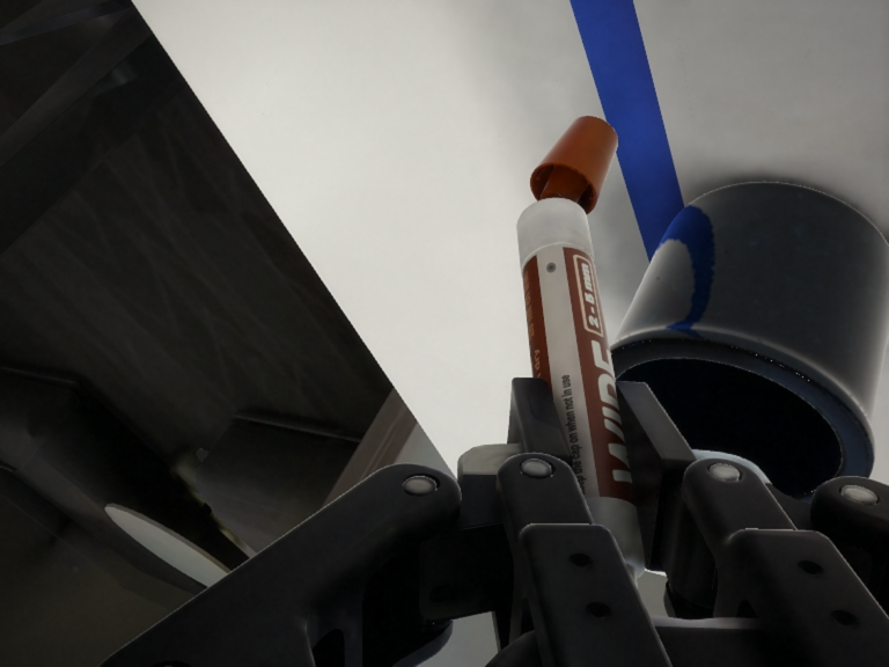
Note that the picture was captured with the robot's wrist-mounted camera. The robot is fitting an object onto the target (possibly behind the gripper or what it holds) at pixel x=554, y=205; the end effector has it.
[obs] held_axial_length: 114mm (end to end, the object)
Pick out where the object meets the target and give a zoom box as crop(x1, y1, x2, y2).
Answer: crop(440, 140, 610, 310)
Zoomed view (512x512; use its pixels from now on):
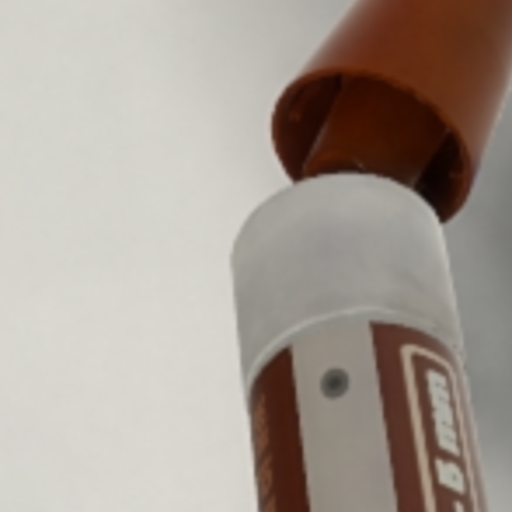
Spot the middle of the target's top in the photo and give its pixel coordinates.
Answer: (345, 196)
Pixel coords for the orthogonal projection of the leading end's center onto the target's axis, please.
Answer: (315, 249)
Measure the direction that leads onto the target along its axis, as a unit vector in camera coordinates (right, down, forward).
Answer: [0.44, -0.74, 0.51]
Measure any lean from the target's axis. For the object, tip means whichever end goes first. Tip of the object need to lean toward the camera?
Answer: Yes
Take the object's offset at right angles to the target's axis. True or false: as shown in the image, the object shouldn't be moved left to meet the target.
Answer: False
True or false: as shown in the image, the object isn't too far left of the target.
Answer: True
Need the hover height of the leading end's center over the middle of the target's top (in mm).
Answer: 7 mm
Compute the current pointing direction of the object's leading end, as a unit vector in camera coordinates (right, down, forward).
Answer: [-0.01, -0.77, 0.63]
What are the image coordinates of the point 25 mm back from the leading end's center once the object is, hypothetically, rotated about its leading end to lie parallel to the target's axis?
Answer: (217, 463)
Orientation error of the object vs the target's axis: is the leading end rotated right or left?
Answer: left
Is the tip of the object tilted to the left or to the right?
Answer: The tip is tilted to the left.
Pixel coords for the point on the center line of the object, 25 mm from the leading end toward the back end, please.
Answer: (367, 473)
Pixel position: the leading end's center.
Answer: (336, 252)
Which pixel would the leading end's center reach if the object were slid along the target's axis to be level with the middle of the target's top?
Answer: (366, 199)
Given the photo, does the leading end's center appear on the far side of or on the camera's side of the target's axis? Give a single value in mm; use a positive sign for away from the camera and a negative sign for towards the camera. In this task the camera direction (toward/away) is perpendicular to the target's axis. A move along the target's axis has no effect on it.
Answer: -1
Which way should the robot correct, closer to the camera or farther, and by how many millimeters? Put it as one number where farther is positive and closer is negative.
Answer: +1 mm
